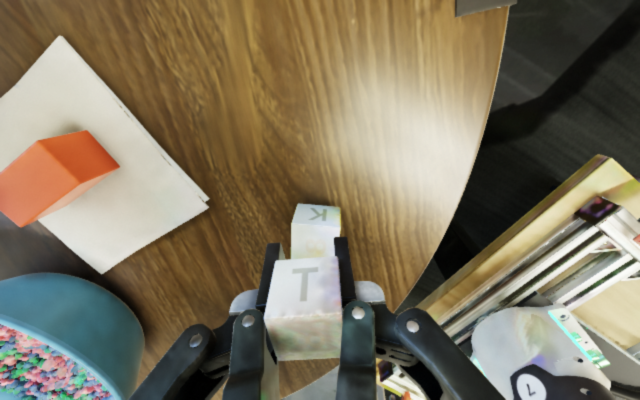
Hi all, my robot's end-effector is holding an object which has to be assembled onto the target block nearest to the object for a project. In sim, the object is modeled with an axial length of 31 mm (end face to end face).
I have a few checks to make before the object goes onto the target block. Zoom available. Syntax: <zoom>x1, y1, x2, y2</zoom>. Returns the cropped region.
<zoom>210, 170, 420, 380</zoom>
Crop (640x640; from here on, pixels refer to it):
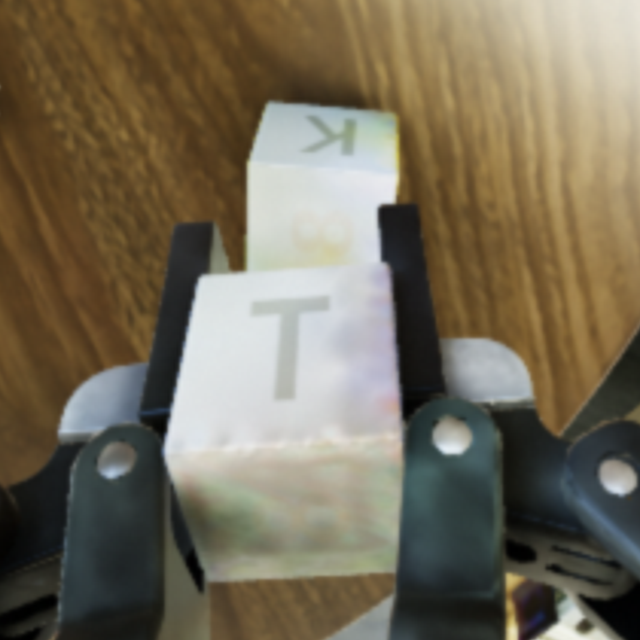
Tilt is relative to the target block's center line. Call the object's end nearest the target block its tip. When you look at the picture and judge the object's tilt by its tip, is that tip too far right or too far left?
The tip is too far left.
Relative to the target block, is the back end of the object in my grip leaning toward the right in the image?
Yes
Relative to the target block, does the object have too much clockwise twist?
No.
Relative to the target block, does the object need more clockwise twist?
Yes.
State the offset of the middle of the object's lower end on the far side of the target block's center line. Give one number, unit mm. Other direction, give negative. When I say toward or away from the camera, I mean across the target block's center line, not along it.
-3.9
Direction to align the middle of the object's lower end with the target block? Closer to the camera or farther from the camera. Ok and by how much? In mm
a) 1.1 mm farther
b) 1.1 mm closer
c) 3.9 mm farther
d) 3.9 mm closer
c
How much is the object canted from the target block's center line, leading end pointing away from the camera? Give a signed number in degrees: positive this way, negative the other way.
-5.8
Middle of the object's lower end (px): [304, 333]
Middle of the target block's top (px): [318, 232]
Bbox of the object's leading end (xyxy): [197, 258, 401, 398]
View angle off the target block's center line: 35.3°
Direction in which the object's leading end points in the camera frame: [0.01, -0.52, 0.85]
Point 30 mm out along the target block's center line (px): [303, 336]
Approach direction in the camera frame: [0.07, -0.42, 0.90]
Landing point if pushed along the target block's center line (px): [321, 216]
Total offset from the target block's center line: 3.9 mm
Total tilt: 7.2°
